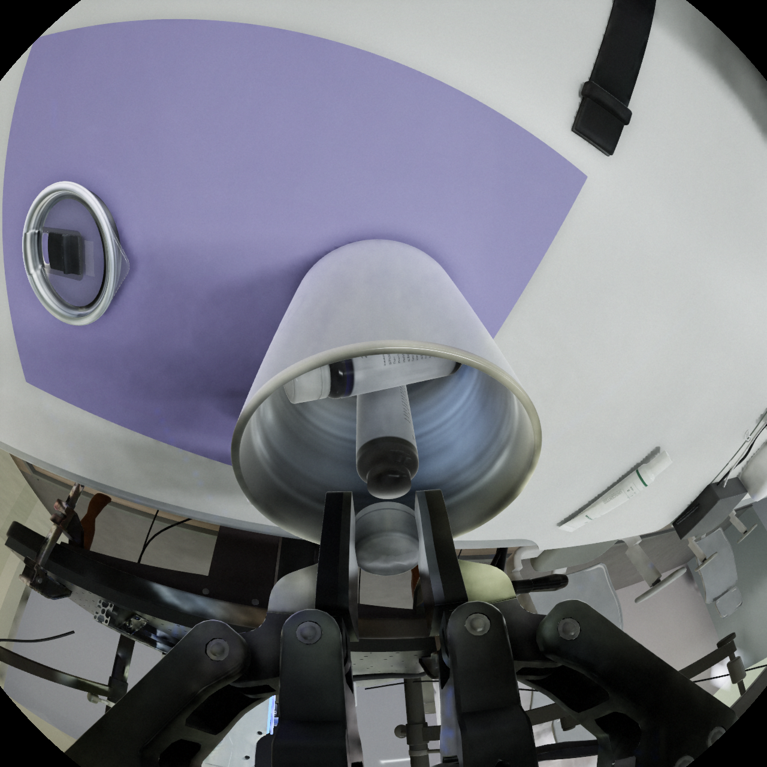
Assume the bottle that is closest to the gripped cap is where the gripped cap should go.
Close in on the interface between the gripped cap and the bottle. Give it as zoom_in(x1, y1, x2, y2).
zoom_in(280, 440, 440, 600)
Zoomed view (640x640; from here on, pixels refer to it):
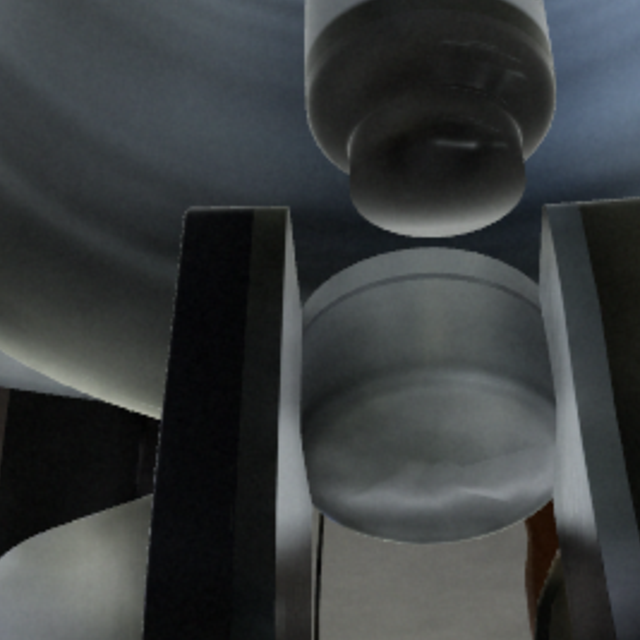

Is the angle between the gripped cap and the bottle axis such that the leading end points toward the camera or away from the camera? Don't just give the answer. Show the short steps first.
If it were straight, the gripped cap would be seen about 60° from end-on
It's seen about 45° from end-on
Its rear end leans 60 - 45 = 15° toward the camera, so its leading end points away from the camera
Answer: away

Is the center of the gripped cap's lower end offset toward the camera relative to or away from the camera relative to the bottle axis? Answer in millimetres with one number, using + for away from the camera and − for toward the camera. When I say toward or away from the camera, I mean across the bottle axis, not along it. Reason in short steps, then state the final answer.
Leading end at (425, 342), bottle at (438, 187)
Gap along the axis ≈ 17.8 mm
Pushed straight on, it lands at (414, 170)
Its miss has a component of 18.6 px toward the camera
Scale that way ≈ 6.59 px/mm
Offset = 18.6 / 6.59 = 2.8 mm
Answer: -2.8

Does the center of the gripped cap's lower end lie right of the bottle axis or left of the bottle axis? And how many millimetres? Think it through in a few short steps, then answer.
Leading end at (425, 342), bottle at (438, 187)
Gap along the axis ≈ 17.8 mm
Pushed straight on, it lands at (414, 170)
Its miss has a component of 22.1 px left
Scale that way ≈ 11.17 px/mm
Offset = 22.1 / 11.17 = 2.0 mm
Answer: left, 2.0 mm

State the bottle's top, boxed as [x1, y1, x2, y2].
[349, 132, 525, 237]

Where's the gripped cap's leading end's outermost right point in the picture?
(558, 331)

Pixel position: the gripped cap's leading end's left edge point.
(293, 350)

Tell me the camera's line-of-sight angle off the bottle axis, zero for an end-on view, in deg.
54 degrees

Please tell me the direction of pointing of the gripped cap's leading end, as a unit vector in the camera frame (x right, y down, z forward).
[-0.04, -0.35, 0.93]
